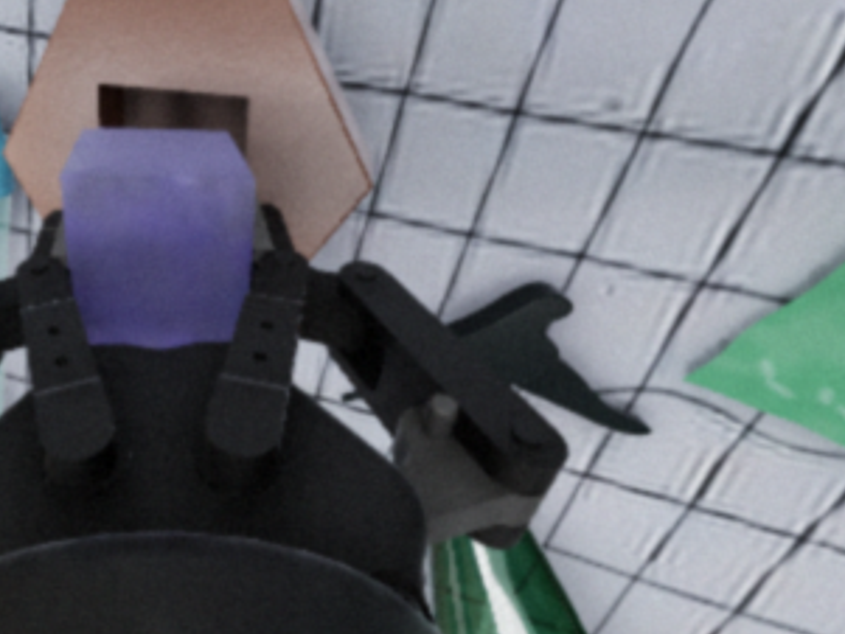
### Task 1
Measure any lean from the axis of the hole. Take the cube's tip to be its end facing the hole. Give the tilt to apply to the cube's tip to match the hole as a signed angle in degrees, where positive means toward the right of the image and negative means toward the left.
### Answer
+17°
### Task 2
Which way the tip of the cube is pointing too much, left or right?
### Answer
It points too much to the left.
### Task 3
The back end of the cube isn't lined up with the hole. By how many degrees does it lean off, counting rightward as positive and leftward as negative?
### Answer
+17°
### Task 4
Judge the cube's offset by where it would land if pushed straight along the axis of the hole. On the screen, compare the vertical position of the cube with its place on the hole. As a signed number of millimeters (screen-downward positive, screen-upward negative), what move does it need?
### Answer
-7.9 mm
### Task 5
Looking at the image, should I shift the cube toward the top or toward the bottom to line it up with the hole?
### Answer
Shift it toward the top of the image.
